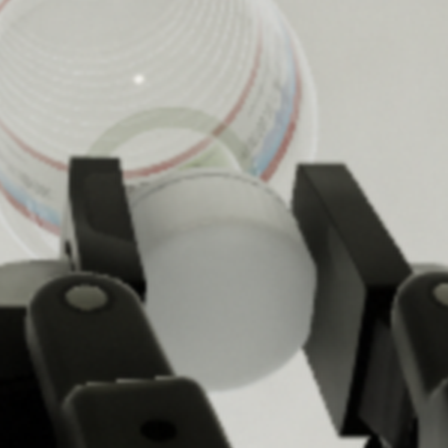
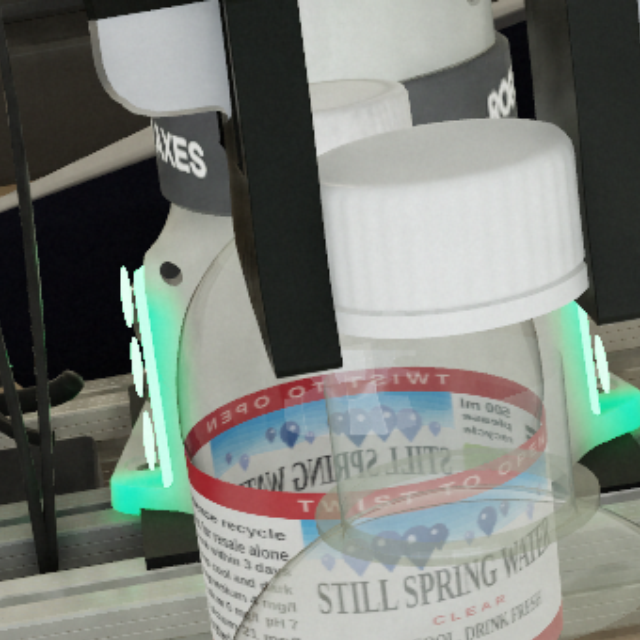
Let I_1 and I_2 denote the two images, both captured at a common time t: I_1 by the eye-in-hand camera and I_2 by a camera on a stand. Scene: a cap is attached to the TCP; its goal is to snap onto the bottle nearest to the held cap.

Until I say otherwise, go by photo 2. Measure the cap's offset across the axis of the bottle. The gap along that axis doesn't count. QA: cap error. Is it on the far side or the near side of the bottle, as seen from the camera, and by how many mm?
Far side, 1 mm

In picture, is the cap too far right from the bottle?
Yes

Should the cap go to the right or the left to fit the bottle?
It should go to the left.
